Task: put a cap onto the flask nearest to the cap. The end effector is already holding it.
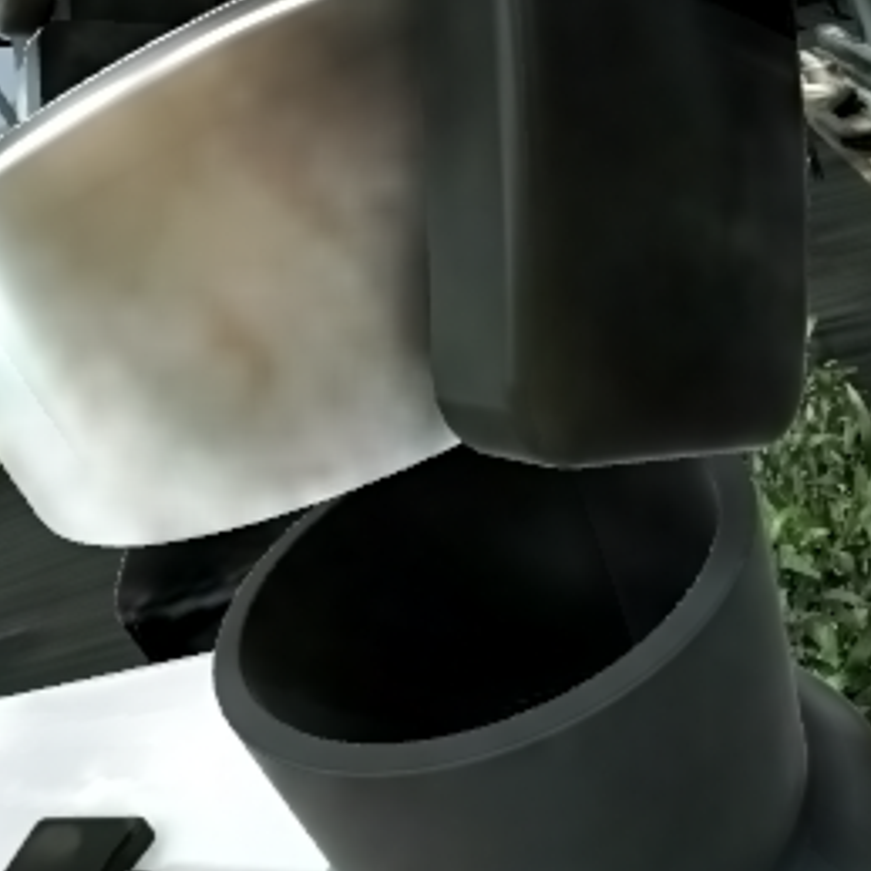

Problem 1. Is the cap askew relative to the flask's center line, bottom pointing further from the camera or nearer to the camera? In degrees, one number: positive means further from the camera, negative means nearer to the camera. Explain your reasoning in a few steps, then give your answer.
If it were straight, the cap would be seen about 74° from end-on
It's seen about 74° from end-on
Its upper end leans 74 - 74 = 0°
Answer: 0
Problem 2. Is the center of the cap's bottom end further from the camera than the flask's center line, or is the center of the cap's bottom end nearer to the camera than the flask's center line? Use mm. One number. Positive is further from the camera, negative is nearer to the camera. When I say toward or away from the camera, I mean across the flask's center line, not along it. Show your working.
Bottom at [365, 320], flask at [465, 549]
Gap along the axis ≈ 20.3 mm
Pushed straight on, it lands at [469, 532]
Its miss has a component of 13.8 px further from the camera
Scale that way ≈ 6.12 px/mm
Offset = 13.8 / 6.12 = 2.3 mm
Answer: 2.3
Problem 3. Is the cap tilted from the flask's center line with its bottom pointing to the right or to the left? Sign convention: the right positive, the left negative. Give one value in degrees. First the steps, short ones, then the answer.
Bottom at [365, 320]
20 mm back along its center line: [238, 82]
If it were straight, that would be at [235, 84]
The difference has a component of 3.6 px to the right
At about 14.31 px/mm, that's 3.6 / 14.31 = 0.3 mm
Its upper end leans asin(0.3 / 20) = 1° that way, so its bottom points to the left
Answer: -1
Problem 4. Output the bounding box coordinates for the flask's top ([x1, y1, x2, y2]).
[211, 395, 756, 774]
